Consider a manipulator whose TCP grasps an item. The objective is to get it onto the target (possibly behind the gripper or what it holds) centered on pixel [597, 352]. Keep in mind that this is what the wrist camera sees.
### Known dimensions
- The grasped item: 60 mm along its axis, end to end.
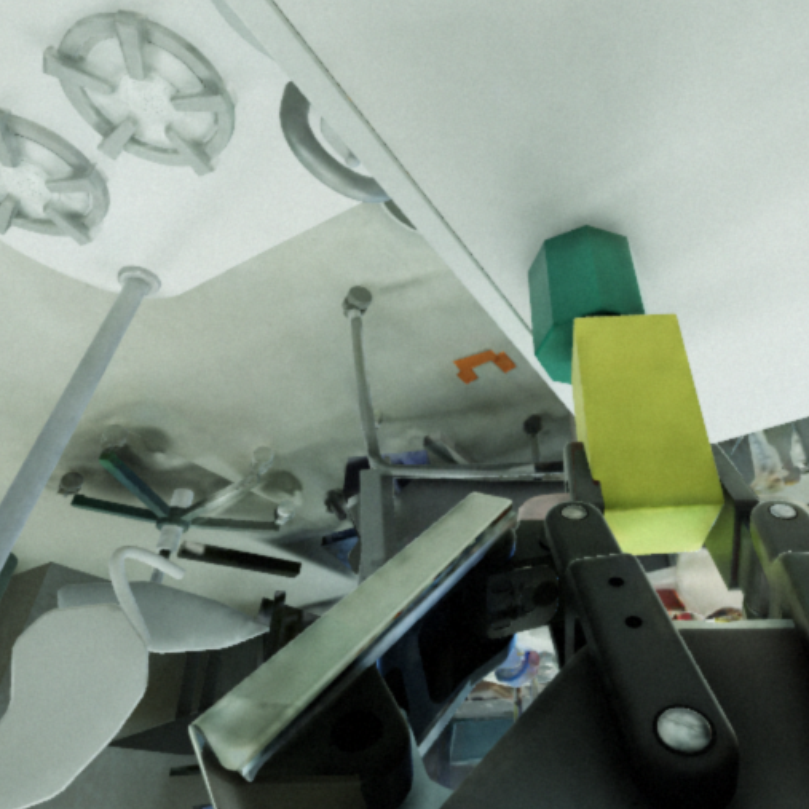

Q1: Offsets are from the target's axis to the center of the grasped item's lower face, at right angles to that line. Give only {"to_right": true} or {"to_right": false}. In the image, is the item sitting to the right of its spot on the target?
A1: {"to_right": true}
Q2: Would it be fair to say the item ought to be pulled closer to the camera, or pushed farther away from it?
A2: pushed
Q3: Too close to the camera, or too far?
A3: Too close.
